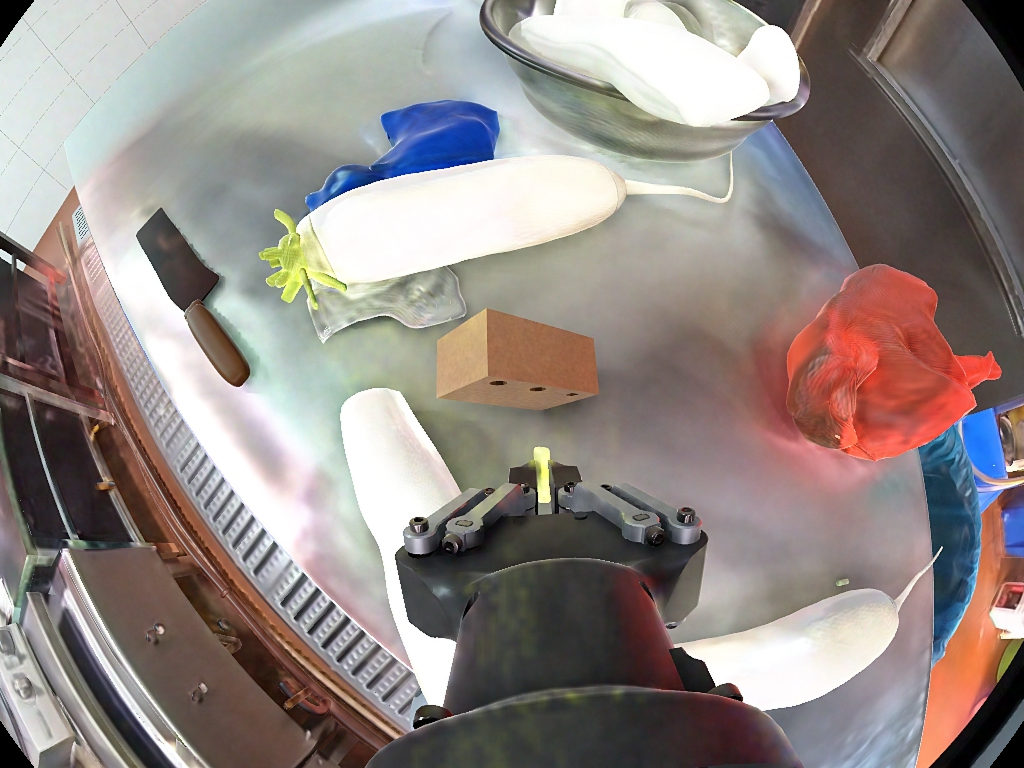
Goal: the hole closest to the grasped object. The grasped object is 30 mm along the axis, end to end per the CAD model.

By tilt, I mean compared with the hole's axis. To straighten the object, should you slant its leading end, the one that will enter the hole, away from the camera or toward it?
away
